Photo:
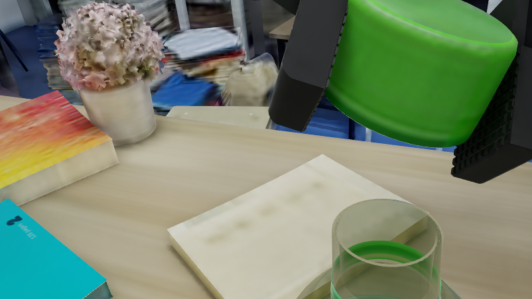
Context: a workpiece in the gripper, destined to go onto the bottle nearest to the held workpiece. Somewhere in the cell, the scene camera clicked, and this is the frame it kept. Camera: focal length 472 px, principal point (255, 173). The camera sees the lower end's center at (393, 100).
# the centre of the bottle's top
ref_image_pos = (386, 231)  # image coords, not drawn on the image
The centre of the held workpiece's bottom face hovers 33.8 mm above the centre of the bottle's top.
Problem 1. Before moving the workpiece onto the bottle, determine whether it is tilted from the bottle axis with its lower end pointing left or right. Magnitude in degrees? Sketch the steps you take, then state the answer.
Lower end at (393, 100)
10 mm back along its center line: (416, 51)
If it were straight, that would be at (396, 48)
The difference has a component of 20.3 px right
At about 5.93 px/mm, that's 20.3 / 5.93 = 3.4 mm
Its tail end leans asin(3.4 / 10) = 20° that way, so its lower end points left
=> 20° left
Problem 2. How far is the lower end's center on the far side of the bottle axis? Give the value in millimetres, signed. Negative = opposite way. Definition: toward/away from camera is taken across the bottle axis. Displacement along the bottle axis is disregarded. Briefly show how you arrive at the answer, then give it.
Lower end at (393, 100), bottle at (386, 231)
Gap along the axis ≈ 33.8 mm
Pushed straight on, it lands at (384, 235)
Its miss has a component of 4.8 px closer to the camera
Scale that way ≈ 2.86 px/mm
Offset = 4.8 / 2.86 = 1.7 mm
=> -1.7
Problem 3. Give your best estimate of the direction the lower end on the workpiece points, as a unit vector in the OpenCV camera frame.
[-0.24, 0.76, 0.60]
